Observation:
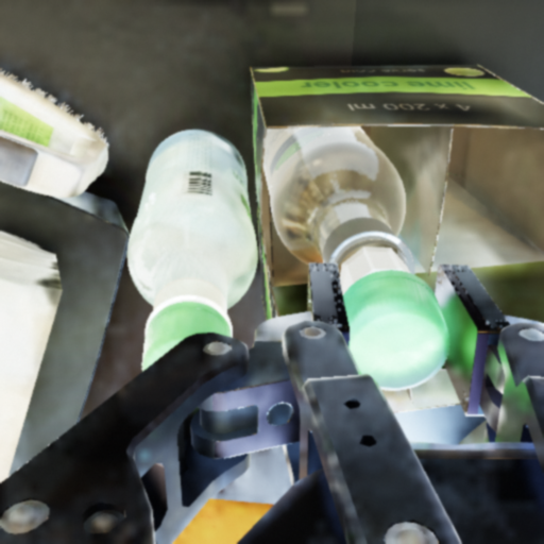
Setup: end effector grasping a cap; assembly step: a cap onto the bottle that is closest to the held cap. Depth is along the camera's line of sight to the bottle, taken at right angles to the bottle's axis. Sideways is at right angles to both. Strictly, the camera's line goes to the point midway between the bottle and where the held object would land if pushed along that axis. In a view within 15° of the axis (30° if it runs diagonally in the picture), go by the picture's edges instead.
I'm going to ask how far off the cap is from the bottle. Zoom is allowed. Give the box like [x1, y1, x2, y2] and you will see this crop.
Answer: [320, 230, 470, 380]
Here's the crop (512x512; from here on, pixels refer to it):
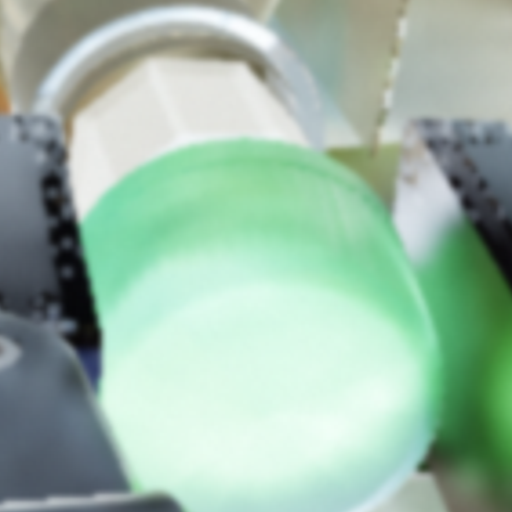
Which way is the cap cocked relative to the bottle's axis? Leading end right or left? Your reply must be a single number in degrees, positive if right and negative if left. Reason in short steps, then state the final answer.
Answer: Leading end at (230, 282)
10 mm back along its center line: (249, 358)
If it were straight, that would be at (264, 354)
The difference has a component of 14.5 px left
At about 14.07 px/mm, that's 14.5 / 14.07 = 1.0 mm
Its rear end leans asin(1.0 / 10) = 6° that way, so its leading end points right
Answer: 6
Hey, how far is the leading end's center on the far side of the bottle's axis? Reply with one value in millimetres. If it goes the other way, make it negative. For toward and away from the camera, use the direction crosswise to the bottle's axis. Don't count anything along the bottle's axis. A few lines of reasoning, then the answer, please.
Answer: Leading end at (230, 282), bottle at (215, 240)
Gap along the axis ≈ 9.9 mm
Pushed straight on, it lands at (200, 218)
Its miss has a component of 25.6 px toward the camera
Scale that way ≈ 10.5 px/mm
Offset = 25.6 / 10.5 = 2.4 mm
Answer: -2.4
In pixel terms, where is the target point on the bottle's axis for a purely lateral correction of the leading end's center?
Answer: (245, 305)
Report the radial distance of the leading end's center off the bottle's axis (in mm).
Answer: 2.5 mm
